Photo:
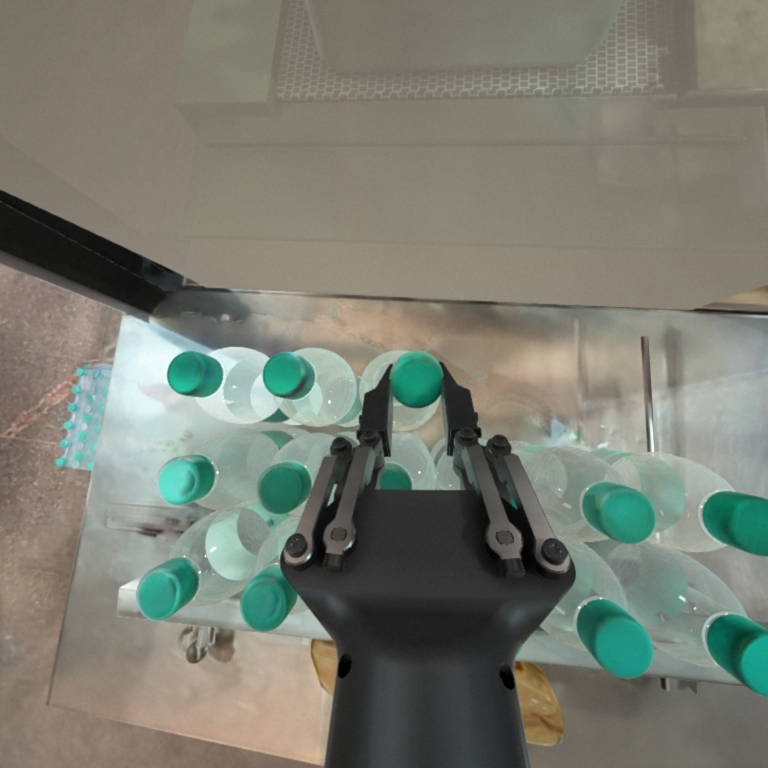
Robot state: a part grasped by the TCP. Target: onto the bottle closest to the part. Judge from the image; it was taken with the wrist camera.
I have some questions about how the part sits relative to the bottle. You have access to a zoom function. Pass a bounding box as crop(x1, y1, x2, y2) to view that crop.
crop(340, 300, 480, 440)
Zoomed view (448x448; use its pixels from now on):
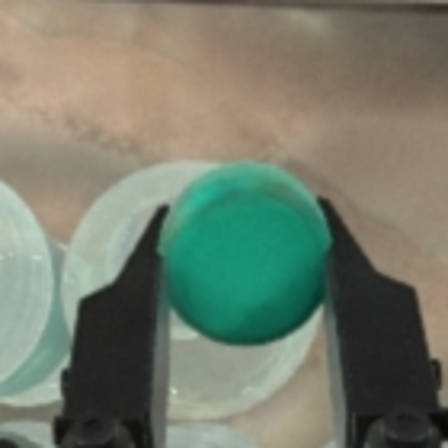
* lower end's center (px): (244, 243)
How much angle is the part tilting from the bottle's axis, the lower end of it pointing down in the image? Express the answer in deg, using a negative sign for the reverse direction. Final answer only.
-23
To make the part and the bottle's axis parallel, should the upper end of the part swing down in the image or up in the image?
up
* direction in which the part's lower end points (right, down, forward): [0.10, -0.26, 0.96]
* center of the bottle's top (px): (175, 252)
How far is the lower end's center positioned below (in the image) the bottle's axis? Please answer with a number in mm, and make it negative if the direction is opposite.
-0.3
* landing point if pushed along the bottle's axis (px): (244, 250)
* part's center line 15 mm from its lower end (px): (244, 263)
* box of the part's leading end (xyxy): [162, 161, 327, 321]
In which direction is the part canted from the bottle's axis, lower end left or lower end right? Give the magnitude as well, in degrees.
0°
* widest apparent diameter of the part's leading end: 165 px
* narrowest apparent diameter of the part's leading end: 159 px
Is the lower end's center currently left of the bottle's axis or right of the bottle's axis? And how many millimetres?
right, 13.6 mm
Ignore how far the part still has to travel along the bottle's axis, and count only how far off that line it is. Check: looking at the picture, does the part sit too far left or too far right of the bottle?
Too far right
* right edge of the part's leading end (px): (327, 242)
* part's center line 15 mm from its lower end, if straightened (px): (244, 229)
